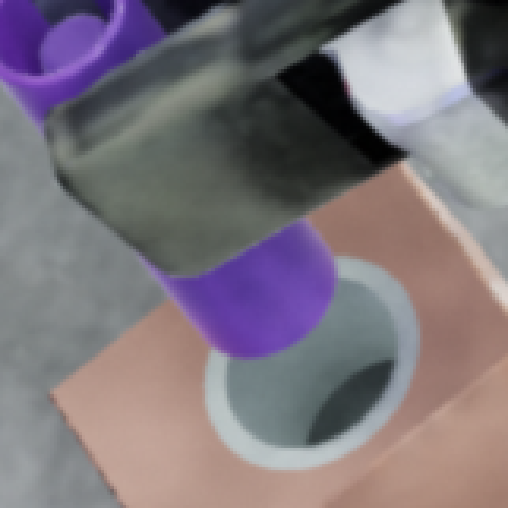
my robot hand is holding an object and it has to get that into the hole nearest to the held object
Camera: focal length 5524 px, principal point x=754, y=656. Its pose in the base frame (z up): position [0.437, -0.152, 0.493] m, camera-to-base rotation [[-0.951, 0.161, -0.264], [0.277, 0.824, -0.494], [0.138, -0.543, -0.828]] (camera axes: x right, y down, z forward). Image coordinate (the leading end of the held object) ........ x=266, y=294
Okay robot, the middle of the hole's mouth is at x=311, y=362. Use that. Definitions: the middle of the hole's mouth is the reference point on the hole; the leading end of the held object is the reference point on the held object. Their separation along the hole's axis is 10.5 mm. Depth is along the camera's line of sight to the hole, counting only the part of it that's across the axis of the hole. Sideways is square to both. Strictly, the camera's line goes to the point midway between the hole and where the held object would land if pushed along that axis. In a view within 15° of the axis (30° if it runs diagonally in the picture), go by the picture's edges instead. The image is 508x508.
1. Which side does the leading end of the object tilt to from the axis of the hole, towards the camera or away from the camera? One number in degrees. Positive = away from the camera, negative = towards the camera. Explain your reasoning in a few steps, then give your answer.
If it were straight, the object would be seen about 38° from end-on
It's seen about 42° from end-on
Its tail end leans 42 - 38 = 4° away from the camera, so its leading end points towards the camera
Final answer: -4
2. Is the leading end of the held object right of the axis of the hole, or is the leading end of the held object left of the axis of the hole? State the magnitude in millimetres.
1.5 mm right
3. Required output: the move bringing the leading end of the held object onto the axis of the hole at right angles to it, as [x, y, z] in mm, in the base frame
[0.8, 1.7, -0.5]
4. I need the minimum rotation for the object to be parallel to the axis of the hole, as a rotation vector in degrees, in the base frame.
[-4, 3, 2]
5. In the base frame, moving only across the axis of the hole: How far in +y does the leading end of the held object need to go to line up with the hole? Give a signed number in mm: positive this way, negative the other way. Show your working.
Move right ≈ -1.5 mm, along [-0.79, -0.39, 0.46]
Move away from the camera ≈ -1.2 mm, along [0.34, -0.92, -0.20]
y: -1.5 × -0.39 + -1.2 × -0.92 = 1.7 mm
Final answer: +1.7
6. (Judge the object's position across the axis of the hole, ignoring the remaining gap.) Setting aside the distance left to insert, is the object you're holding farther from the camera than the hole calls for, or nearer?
Farther
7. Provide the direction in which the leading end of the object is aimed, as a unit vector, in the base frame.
[-0.46, 0.08, -0.88]
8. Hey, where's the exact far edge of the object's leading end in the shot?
x=225, y=252
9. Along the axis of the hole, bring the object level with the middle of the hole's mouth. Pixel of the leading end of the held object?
x=315, y=343
